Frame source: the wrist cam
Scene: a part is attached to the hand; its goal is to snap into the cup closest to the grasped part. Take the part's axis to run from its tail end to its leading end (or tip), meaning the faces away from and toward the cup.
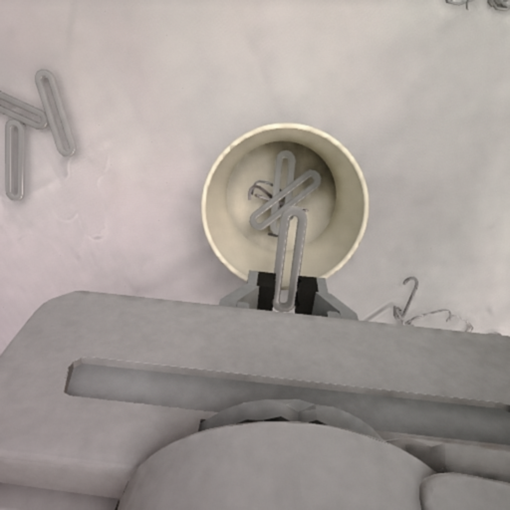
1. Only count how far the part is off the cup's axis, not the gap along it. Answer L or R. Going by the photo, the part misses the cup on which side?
R
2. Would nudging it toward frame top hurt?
No
